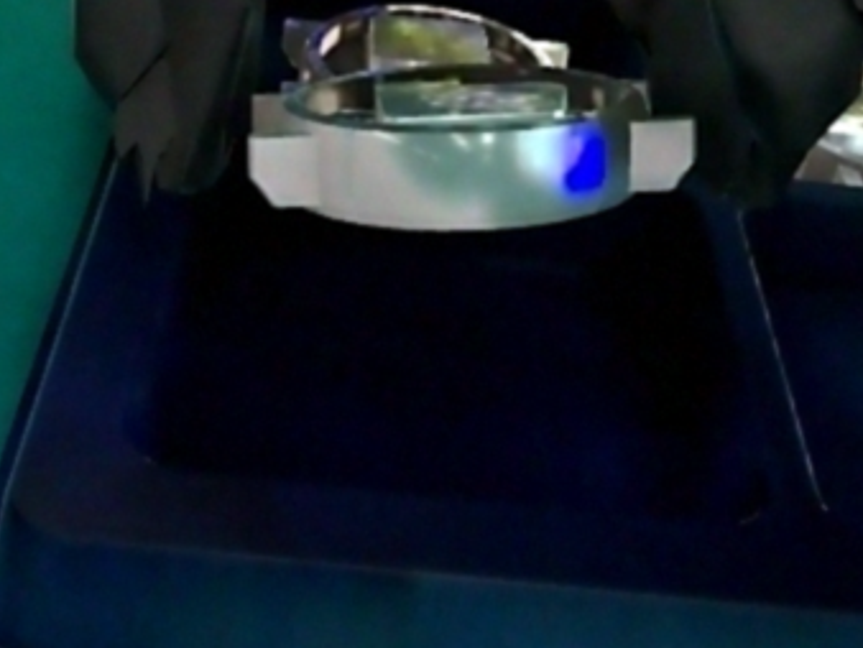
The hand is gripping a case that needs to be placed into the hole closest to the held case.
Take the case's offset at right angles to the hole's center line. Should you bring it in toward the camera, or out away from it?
Out away from it
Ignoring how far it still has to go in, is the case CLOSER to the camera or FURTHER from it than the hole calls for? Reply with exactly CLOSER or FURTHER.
CLOSER
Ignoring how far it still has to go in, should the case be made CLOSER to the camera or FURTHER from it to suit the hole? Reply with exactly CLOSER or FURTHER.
FURTHER
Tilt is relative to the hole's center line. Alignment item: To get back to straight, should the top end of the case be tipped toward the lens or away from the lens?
The top end should be tipped 15.9° toward the lens.
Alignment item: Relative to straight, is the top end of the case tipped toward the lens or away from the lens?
The top end is tipped 15.9° away from the lens.
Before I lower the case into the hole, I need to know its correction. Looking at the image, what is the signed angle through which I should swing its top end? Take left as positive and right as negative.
-9.5°
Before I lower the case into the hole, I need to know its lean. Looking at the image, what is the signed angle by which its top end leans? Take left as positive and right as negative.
9.5°
